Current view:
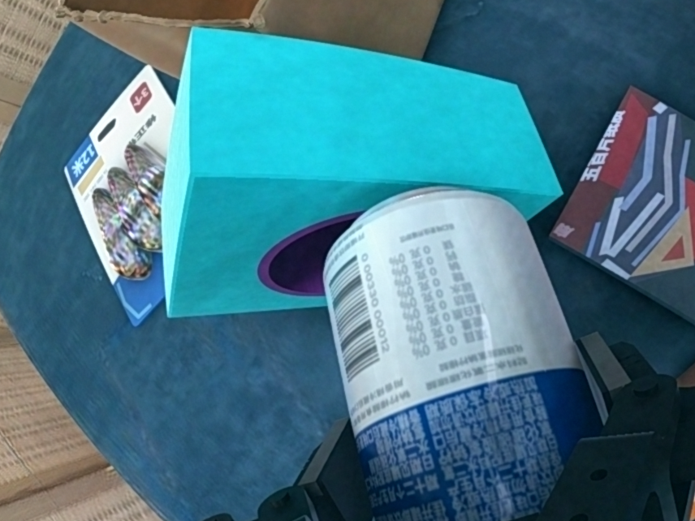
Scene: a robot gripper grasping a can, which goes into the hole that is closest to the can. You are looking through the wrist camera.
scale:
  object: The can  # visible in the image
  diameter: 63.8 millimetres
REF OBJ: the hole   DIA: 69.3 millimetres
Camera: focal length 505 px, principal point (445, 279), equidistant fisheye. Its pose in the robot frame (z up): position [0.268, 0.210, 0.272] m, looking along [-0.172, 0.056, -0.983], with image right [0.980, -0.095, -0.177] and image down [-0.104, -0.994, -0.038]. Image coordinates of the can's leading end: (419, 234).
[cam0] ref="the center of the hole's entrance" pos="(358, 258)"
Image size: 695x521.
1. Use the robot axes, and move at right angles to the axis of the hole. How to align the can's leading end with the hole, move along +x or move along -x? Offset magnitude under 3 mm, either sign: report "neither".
-x
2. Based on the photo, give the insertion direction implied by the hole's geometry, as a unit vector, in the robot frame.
[-0.21, 0.95, -0.21]
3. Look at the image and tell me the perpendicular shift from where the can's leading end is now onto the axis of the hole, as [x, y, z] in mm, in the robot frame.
[-28.9, -12.3, -26.6]
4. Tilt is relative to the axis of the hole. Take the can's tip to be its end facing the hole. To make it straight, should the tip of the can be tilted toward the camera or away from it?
The tip should be tilted 8° toward the camera.
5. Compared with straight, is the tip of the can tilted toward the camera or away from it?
The tip is tilted 8° away from the camera.
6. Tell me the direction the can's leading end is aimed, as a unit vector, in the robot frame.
[-0.24, 0.91, -0.34]
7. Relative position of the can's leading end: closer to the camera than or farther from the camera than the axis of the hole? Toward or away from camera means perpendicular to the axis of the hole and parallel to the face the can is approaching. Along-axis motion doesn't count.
closer
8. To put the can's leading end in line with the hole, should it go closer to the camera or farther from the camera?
farther
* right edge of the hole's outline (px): (446, 236)
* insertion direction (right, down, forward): [-0.26, -0.92, 0.29]
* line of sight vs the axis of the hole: 68°
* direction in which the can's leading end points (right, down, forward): [-0.26, -0.87, 0.42]
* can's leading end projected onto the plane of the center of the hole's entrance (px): (411, 204)
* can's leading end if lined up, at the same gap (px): (364, 284)
